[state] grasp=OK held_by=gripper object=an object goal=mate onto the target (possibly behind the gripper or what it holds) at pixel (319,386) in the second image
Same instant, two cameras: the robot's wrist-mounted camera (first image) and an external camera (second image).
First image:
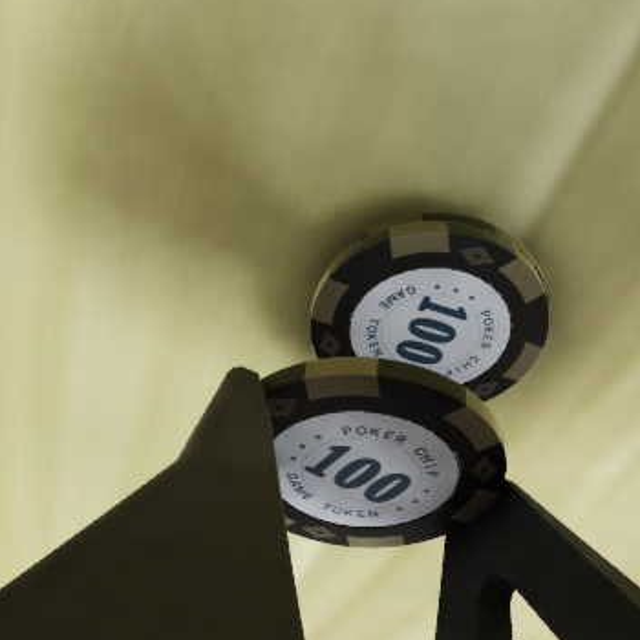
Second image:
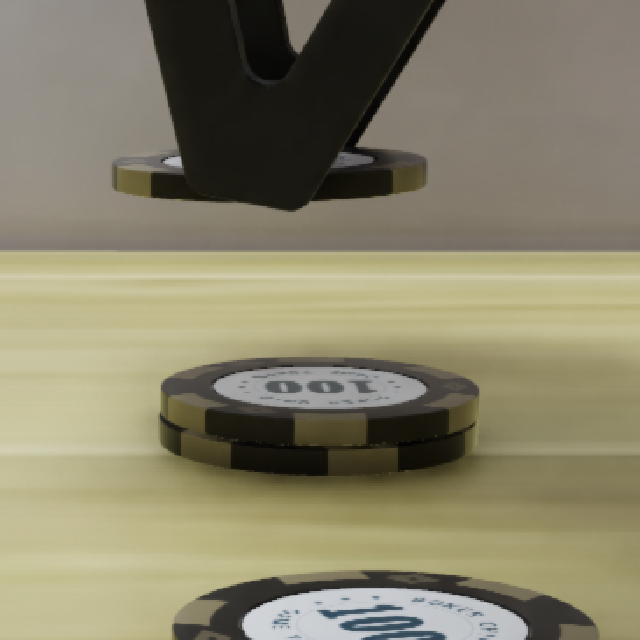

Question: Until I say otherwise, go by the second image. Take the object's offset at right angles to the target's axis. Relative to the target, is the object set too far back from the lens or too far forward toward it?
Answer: Too far back from the lens, 8.8 mm.
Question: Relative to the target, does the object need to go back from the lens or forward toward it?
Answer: Forward toward the lens, 8.8 mm.
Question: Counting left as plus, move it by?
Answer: -6.7 mm
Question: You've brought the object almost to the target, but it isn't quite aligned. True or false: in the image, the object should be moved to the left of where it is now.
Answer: False
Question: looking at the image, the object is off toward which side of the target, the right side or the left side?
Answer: the left side
